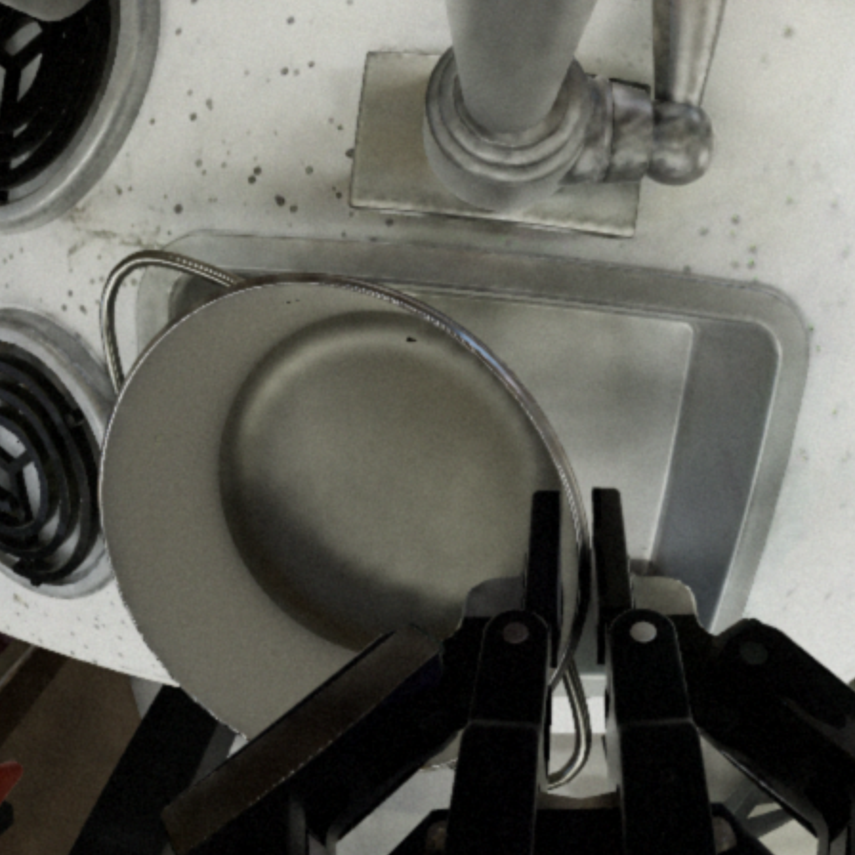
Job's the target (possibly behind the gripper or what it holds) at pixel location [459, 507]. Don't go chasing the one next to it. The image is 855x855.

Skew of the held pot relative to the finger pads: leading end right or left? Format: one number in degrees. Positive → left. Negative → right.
-1
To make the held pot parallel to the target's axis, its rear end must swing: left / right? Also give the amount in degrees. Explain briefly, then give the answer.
Leading end at (382, 492)
50 mm back along its center line: (321, 544)
If it were straight, that would be at (353, 575)
The difference has a component of 36.7 px left
At about 3.99 px/mm, that's 36.7 / 3.99 = 9.2 mm
Its rear end leans asin(9.2 / 50) = 11° that way, so its leading end points right
Answer: right, 11°
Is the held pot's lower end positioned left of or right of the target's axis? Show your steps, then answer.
Leading end at (382, 492), target at (459, 507)
Gap along the axis ≈ 23.6 mm
Pushed straight in, it lands at (391, 464)
Its miss has a component of 74.5 px left
Scale that way ≈ 2.76 px/mm
Offset = 74.5 / 2.76 = 27.0 mm
Answer: left
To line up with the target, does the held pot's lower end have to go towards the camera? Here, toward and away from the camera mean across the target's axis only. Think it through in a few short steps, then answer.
Leading end at (382, 492), target at (459, 507)
Gap along the axis ≈ 23.6 mm
Pushed straight in, it lands at (391, 464)
Its miss has a component of 27.9 px towards the camera
Scale that way ≈ 2.49 px/mm
Offset = 27.9 / 2.49 = 11.2 mm
Answer: no
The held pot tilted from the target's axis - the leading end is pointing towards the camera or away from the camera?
away
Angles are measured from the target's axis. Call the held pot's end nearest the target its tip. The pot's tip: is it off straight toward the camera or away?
Away, by 7°.
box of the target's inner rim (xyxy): [168, 266, 786, 672]
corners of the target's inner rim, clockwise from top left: (168, 266), (786, 326), (696, 672), (199, 635)
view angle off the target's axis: 26°
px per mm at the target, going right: 2.7
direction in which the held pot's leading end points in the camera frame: [0.08, -0.10, 0.99]
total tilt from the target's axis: 13°
